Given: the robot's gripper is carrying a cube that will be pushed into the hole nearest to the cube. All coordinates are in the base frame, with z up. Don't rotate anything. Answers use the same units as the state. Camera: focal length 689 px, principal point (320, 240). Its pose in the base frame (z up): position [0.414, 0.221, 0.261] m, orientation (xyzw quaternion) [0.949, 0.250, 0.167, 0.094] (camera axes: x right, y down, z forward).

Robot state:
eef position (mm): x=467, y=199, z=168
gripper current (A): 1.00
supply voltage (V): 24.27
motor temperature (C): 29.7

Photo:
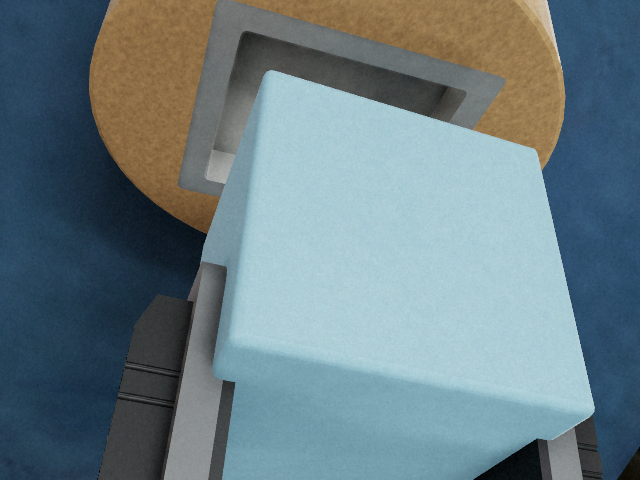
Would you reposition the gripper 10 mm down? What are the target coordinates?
x=467, y=199, z=158
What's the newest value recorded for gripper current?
1.00 A
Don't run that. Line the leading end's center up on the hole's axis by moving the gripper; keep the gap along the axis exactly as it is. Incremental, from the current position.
x=3, y=-13, z=-13
